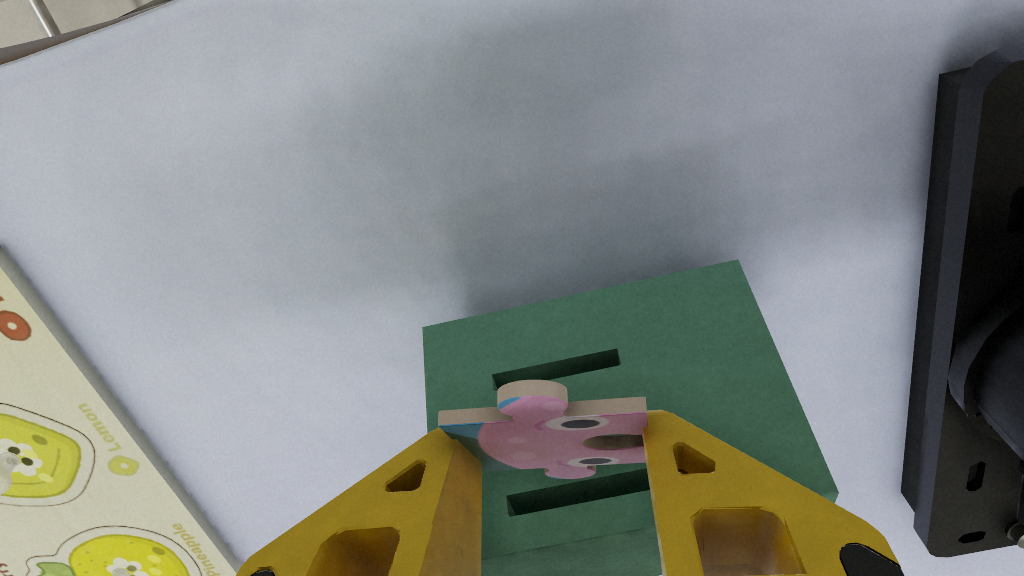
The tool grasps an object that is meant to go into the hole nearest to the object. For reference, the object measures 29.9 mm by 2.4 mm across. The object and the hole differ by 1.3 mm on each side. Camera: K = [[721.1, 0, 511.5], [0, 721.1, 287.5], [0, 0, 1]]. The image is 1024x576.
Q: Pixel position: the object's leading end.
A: (573, 472)

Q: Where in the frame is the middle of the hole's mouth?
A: (578, 492)

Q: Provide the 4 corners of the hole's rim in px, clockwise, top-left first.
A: (506, 495), (648, 467), (653, 489), (508, 517)

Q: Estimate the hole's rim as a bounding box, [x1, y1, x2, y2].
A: [506, 467, 653, 517]

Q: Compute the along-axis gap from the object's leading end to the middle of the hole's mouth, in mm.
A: 24.6

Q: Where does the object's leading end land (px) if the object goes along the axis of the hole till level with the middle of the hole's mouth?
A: (587, 519)

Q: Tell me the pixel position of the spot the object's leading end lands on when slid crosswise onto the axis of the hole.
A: (563, 443)

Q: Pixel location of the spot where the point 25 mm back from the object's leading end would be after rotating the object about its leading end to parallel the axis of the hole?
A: (554, 409)

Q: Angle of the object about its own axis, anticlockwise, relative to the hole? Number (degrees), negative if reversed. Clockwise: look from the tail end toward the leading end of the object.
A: -9

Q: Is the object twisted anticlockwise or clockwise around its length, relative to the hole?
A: clockwise

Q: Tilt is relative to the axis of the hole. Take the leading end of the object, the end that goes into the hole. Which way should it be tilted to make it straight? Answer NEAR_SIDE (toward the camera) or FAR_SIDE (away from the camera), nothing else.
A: NEAR_SIDE

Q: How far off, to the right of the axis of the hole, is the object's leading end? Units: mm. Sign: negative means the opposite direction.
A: 0.1

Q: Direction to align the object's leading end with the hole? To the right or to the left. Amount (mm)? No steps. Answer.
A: 0.1 mm left

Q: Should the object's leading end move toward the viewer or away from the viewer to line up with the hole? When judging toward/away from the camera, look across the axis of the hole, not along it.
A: away
